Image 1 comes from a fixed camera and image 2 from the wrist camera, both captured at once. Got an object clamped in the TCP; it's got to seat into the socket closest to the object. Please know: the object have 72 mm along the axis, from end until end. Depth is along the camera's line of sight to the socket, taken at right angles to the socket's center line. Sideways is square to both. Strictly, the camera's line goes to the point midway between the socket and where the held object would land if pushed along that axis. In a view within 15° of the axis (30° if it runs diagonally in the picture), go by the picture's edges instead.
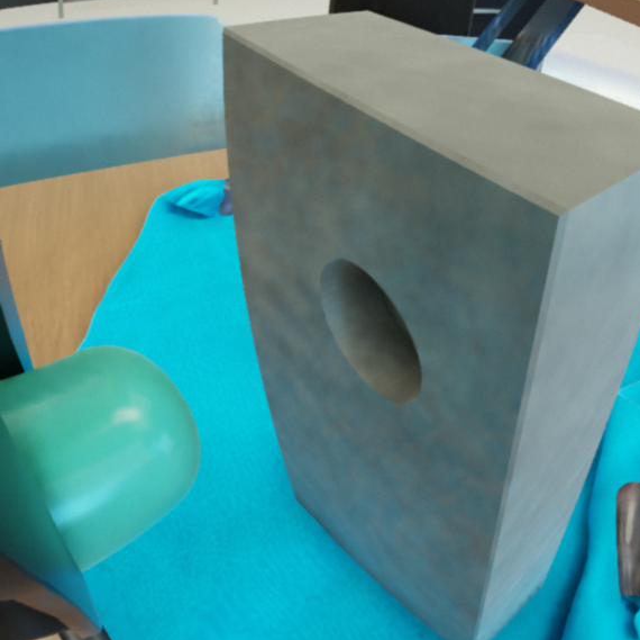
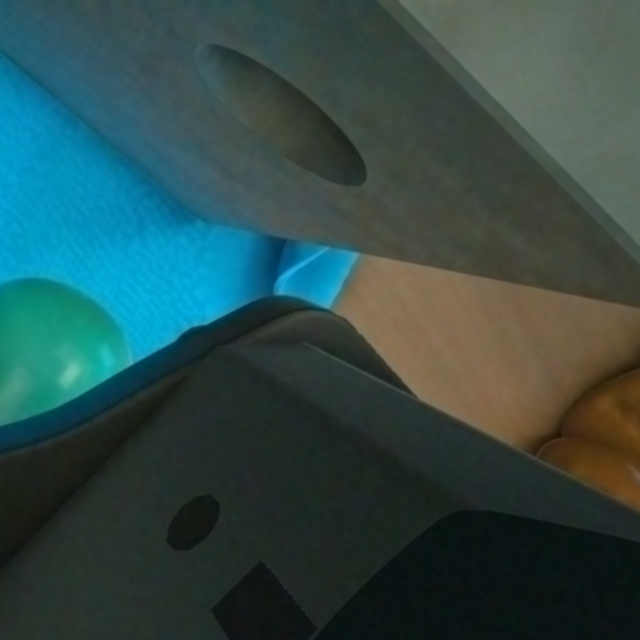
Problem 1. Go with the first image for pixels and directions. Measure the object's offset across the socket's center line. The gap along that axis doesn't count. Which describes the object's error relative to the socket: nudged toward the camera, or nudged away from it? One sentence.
It's nudged away from the camera.
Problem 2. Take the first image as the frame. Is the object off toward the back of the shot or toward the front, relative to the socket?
Toward the back
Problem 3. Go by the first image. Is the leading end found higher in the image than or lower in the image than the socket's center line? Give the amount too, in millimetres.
higher, 1.5 mm
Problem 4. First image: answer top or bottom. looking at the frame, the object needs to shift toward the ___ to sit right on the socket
bottom
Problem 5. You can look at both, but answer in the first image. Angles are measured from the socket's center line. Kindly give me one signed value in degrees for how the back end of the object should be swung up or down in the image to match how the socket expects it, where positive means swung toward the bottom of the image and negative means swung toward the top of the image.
+8°
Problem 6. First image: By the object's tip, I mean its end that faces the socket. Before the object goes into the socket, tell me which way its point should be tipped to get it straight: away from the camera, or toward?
Away
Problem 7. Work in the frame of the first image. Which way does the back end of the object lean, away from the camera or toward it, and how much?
Away from the camera, 4 degrees.
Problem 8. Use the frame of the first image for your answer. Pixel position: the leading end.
[192, 413]
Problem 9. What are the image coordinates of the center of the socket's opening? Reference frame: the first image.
[366, 333]
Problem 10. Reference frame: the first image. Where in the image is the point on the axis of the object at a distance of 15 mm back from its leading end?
[89, 446]
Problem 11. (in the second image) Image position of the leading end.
[105, 309]
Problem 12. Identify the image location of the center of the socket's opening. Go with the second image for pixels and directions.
[278, 118]
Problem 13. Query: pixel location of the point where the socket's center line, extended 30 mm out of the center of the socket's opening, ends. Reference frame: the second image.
[112, 333]
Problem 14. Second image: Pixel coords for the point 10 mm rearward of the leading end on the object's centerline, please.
[44, 369]
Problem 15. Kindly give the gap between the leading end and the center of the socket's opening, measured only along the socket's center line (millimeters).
28.3 mm
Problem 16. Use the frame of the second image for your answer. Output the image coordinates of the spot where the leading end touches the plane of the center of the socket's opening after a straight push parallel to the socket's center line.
[262, 105]
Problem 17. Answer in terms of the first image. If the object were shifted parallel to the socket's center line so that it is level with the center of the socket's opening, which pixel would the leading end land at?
[356, 327]
